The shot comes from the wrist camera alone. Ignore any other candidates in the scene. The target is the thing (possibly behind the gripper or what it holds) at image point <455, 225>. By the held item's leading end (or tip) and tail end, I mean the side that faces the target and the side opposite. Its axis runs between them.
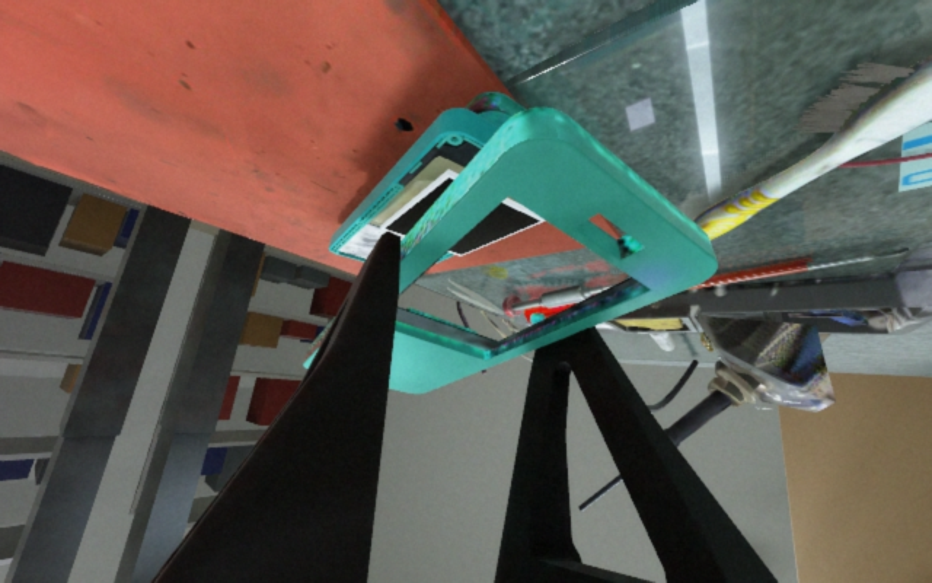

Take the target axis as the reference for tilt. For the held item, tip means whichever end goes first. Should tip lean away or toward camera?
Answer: toward
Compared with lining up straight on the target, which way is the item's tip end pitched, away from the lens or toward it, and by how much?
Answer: Away from the lens, 17°
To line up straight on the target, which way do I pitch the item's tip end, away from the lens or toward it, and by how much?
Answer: Toward the lens, 17°
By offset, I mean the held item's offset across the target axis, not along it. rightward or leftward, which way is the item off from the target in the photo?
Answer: leftward
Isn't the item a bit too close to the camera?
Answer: Yes
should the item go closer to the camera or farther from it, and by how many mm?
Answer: farther from the camera, 19.3 mm
